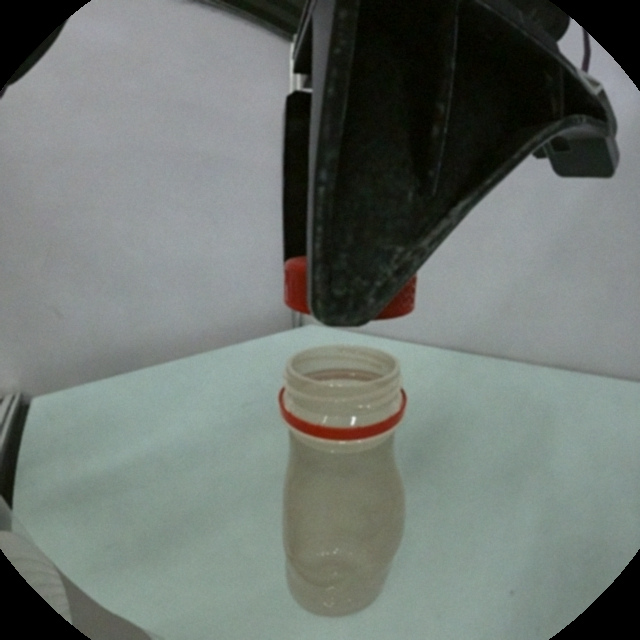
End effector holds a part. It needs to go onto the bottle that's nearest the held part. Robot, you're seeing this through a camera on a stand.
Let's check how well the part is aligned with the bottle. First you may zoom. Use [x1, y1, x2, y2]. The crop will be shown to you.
[190, 240, 410, 460]
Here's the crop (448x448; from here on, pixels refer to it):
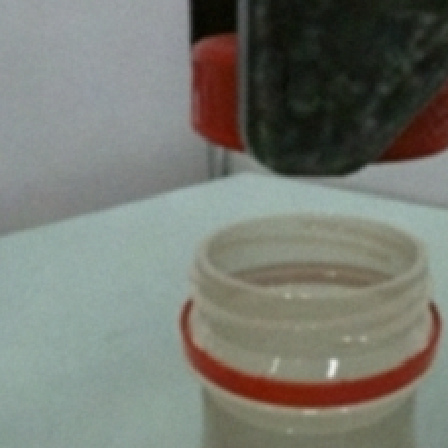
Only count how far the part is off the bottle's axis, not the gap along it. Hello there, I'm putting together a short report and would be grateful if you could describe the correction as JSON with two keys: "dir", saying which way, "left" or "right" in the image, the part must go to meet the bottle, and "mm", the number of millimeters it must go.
{"dir": "left", "mm": 1.6}
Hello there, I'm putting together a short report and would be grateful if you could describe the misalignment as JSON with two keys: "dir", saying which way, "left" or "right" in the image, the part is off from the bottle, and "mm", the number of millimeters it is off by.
{"dir": "right", "mm": 1.6}
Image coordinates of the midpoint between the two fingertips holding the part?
x=327, y=109
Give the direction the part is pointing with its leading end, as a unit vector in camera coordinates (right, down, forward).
[-0.02, 0.95, 0.32]
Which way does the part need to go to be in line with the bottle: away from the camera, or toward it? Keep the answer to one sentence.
It needs to go toward the camera.
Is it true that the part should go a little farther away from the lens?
No
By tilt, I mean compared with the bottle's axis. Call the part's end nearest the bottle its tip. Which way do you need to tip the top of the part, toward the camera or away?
away
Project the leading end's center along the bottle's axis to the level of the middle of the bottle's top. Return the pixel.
x=323, y=232
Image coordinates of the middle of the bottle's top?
x=312, y=246
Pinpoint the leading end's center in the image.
x=324, y=122
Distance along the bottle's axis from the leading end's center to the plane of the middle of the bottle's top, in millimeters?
17.5 mm
